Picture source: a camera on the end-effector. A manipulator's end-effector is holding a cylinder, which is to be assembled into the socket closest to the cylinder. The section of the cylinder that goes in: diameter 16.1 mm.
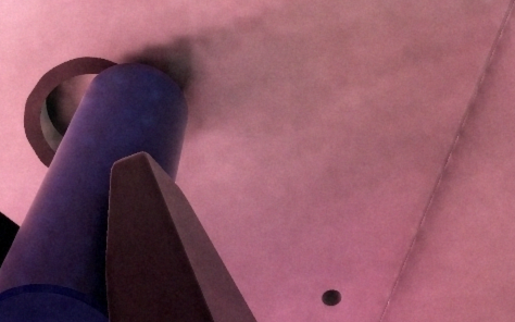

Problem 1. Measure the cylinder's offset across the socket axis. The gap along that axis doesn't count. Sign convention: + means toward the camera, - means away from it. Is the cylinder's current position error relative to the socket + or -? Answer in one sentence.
The error is +.
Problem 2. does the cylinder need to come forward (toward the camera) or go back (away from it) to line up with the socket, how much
back, 4.9 mm
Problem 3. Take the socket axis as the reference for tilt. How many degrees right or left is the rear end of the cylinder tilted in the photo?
7° left.
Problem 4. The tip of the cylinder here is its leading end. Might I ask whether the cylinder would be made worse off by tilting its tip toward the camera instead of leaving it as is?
Yes
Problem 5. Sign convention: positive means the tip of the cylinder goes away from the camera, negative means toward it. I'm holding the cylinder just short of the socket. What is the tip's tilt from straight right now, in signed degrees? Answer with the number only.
-3
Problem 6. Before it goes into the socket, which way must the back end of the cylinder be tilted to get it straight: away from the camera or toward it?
The back end must be tilted 3° toward the camera.
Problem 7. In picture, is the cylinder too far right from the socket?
Yes
